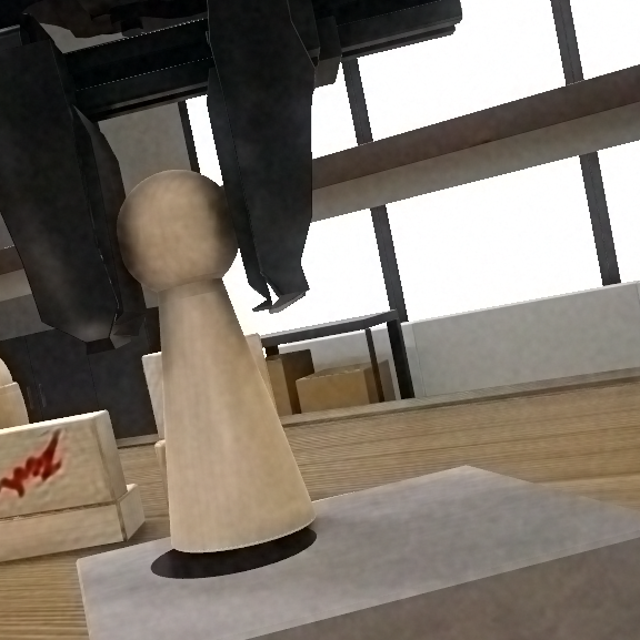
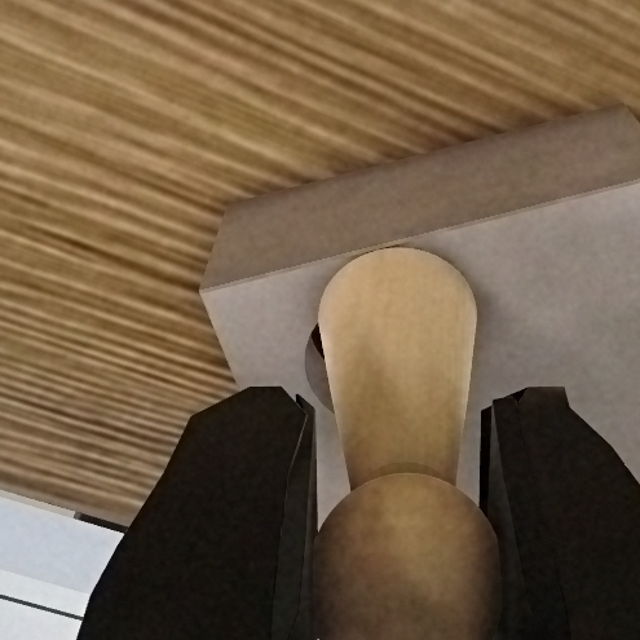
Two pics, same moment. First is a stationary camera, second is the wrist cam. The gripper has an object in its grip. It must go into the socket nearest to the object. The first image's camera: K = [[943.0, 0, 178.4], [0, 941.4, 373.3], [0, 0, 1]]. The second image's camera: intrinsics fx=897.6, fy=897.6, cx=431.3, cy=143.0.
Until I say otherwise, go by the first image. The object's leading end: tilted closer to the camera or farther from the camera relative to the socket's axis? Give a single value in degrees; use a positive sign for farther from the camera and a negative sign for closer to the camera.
-1

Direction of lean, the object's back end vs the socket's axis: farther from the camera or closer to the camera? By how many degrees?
Farther, 1 degree

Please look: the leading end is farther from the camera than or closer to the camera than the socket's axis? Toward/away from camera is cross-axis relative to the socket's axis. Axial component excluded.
Farther

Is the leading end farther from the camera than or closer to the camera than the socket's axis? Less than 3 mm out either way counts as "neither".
Farther

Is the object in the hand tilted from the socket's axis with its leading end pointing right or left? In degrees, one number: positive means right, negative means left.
1

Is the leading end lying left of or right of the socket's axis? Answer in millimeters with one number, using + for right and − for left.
2.3

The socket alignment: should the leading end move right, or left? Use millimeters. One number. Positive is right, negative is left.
-2.3
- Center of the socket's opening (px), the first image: (233,550)
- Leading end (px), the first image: (243,530)
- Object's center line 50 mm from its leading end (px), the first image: (178,234)
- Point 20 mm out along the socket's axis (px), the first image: (207,425)
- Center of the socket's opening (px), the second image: (388,361)
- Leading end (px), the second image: (397,317)
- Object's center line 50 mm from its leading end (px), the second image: (406,578)
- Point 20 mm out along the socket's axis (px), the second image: (391,447)
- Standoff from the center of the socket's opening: 0.8 mm
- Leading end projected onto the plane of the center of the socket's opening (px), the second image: (397,314)
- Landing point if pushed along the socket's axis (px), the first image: (244,534)
